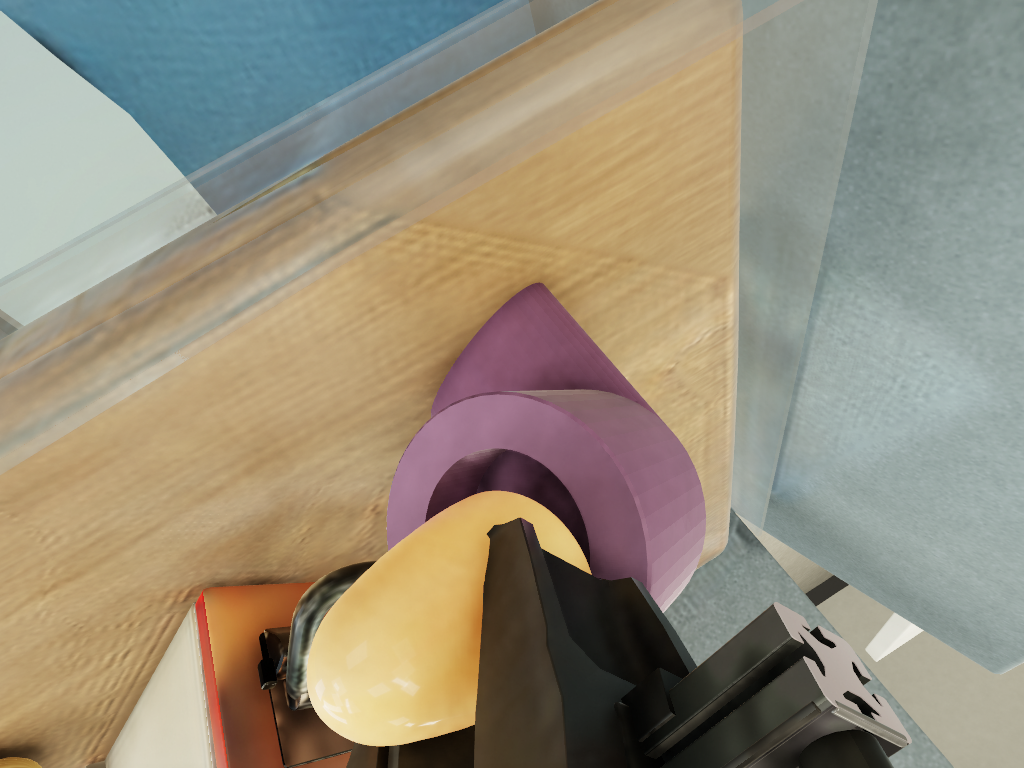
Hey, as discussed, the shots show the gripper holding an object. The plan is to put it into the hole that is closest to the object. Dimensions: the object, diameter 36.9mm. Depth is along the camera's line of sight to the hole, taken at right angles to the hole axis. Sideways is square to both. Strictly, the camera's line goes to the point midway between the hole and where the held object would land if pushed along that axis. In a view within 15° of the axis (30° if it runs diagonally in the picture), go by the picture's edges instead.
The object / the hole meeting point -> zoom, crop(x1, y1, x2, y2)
crop(150, 208, 710, 768)
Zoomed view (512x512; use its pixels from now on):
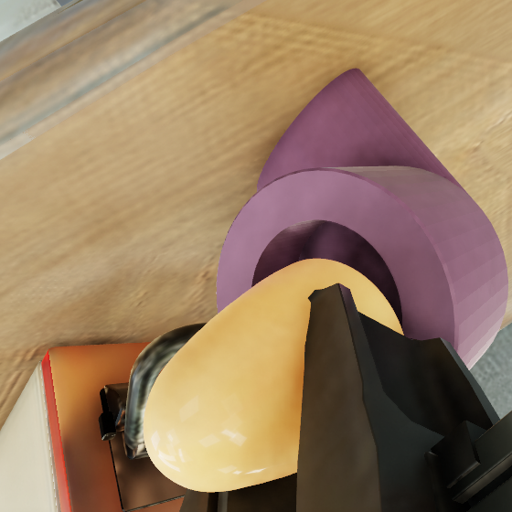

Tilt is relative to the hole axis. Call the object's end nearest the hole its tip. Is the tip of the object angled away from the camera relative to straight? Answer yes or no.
no

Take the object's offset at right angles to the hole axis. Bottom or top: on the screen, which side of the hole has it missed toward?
bottom

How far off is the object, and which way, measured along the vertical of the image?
7.7 mm toward the bottom

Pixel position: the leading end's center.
(330, 345)

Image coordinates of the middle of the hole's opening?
(320, 308)

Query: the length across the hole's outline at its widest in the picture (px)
181 px

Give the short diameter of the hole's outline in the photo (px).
146 px

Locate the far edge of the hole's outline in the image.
(260, 340)

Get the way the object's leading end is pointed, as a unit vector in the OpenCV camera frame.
[0.52, -0.02, 0.85]

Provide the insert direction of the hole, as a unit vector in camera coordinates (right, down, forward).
[0.51, 0.00, 0.86]

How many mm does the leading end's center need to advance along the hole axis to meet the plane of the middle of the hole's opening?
1.8 mm

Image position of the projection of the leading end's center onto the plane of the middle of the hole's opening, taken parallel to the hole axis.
(334, 343)
